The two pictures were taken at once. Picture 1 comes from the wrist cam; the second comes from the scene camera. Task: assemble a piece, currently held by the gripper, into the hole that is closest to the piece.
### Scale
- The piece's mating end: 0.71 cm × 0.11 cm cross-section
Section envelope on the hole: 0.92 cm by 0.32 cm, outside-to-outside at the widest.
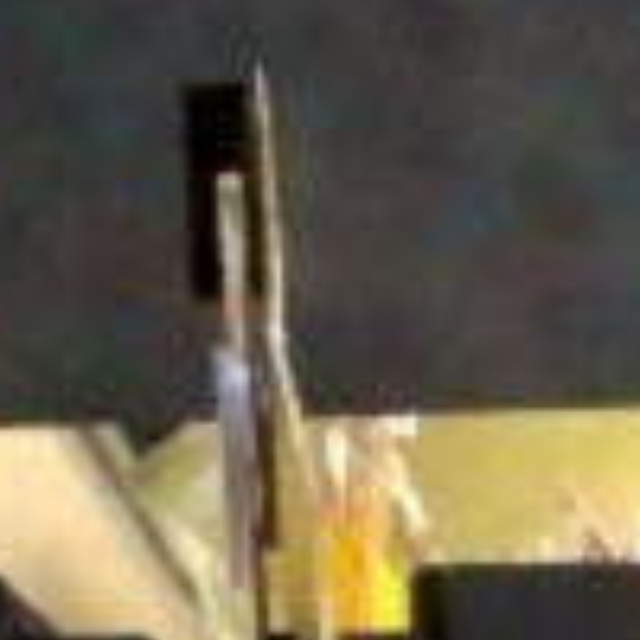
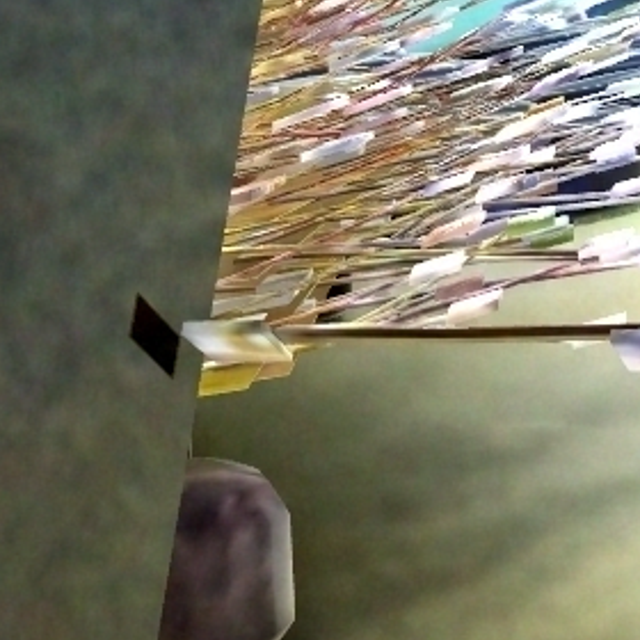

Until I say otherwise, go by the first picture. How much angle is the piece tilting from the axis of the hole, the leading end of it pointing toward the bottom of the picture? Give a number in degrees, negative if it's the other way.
4

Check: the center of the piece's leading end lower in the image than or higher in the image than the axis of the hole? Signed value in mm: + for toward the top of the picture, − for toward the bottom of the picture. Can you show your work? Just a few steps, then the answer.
Leading end at (233, 251), hole at (225, 194)
Gap along the axis ≈ 2.7 mm
Pushed straight in, it lands at (232, 237)
Its miss has a component of 42.7 px toward the bottom of the picture
Scale that way ≈ 21.71 px/mm
Offset = 42.7 / 21.71 = 2.0 mm
Final answer: -2.0

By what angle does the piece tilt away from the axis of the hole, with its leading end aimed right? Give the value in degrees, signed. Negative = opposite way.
0
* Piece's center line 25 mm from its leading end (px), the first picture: (243, 369)
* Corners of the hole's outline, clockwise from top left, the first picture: (186, 93), (256, 91), (262, 293), (193, 295)
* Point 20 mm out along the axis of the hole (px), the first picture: (235, 313)
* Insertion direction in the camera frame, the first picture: [-0.05, -0.44, 0.90]
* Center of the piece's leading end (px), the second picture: (198, 342)
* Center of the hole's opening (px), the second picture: (155, 336)
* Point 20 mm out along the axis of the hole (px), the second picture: (418, 340)
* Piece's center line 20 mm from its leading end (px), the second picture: (454, 340)
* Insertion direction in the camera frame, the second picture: [-0.99, 0.01, 0.12]
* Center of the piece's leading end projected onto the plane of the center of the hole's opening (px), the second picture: (164, 341)
